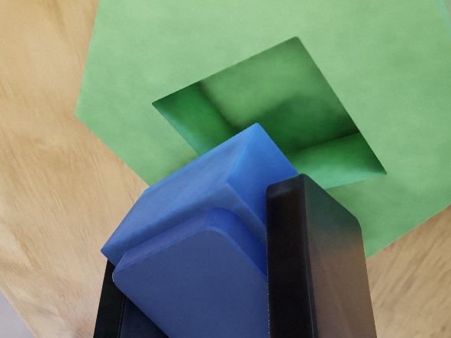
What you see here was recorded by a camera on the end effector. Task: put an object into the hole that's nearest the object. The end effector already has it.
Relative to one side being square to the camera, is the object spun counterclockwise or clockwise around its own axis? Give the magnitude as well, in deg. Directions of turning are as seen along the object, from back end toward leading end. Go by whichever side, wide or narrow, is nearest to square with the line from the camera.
33.5° clockwise
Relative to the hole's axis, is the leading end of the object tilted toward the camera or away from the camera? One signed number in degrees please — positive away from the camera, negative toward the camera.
13.1
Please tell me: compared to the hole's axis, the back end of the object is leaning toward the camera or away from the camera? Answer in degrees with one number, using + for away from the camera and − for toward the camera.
-13.1
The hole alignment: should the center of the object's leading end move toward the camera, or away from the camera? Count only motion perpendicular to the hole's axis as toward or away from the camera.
Toward
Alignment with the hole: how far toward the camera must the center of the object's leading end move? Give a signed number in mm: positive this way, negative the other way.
17
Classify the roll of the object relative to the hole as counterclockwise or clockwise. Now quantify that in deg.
7.2° counterclockwise
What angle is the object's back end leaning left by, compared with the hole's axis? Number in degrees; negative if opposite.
3.3
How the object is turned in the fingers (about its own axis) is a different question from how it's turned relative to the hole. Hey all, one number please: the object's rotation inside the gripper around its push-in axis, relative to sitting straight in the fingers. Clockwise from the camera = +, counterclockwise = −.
-7.1°
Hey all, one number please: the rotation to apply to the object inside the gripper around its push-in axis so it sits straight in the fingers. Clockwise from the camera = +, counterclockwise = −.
7.1°
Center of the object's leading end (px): (245, 215)
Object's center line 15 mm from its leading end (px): (223, 267)
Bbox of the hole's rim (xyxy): [150, 35, 388, 207]
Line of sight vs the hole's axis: 45.8°
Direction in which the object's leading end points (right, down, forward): [0.27, -0.52, 0.81]
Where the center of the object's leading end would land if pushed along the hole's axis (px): (253, 189)
